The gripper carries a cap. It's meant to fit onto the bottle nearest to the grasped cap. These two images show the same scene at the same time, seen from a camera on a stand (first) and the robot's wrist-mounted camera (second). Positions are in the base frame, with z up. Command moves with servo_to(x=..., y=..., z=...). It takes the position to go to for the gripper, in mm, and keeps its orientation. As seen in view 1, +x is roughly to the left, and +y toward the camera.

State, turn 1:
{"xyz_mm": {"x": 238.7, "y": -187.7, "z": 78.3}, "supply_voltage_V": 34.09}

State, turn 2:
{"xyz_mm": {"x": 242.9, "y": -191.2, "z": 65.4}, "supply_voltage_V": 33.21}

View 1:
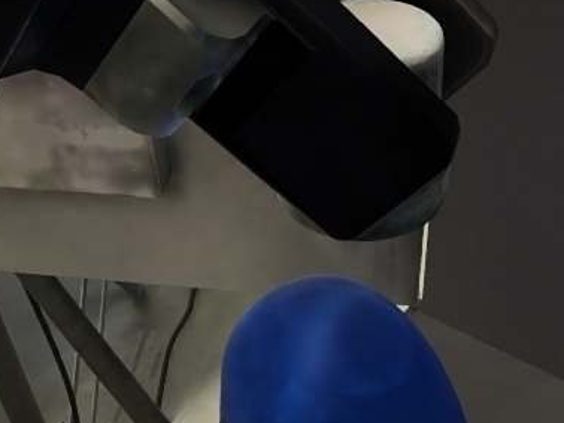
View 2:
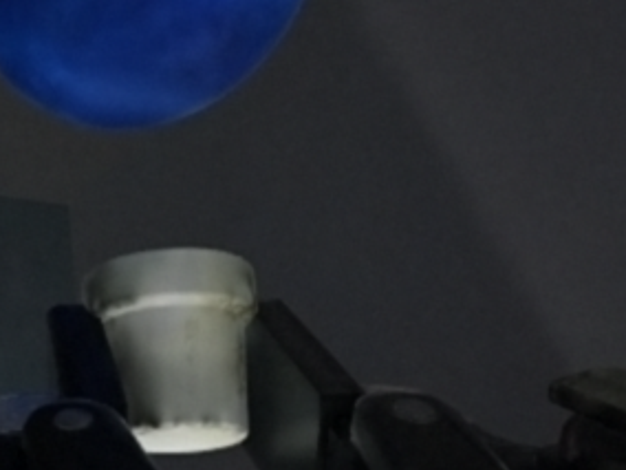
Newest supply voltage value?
33.21 V

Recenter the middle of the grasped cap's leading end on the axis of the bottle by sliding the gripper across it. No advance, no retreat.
servo_to(x=247.8, y=-193.3, z=65.4)
